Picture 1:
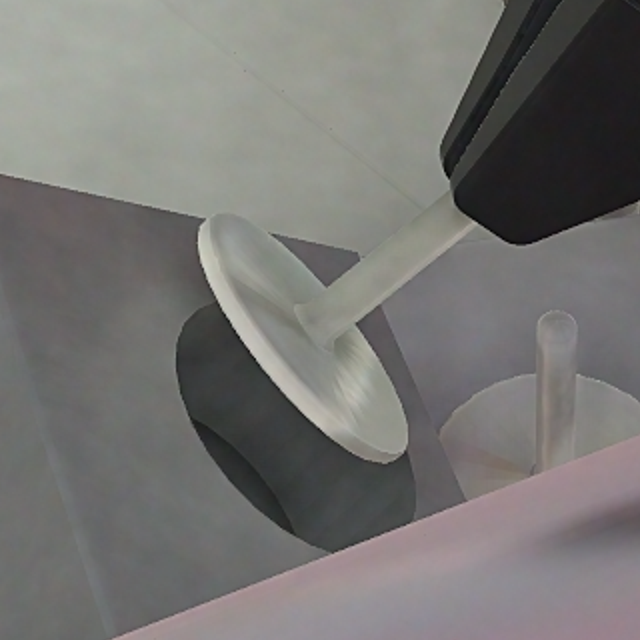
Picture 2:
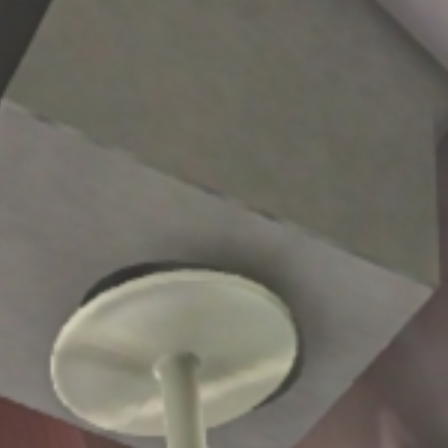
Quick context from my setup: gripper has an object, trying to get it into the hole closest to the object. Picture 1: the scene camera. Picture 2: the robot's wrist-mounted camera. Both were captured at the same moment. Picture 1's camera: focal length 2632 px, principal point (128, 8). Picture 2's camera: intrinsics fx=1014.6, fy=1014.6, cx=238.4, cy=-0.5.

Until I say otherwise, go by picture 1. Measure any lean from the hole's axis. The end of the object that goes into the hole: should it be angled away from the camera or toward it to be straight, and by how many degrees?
Away from the camera, 16°
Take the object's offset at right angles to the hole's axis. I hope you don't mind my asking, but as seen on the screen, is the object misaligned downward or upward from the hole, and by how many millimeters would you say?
Upward, 7 mm
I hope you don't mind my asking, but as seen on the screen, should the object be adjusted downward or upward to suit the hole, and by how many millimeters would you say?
Downward, 7 mm
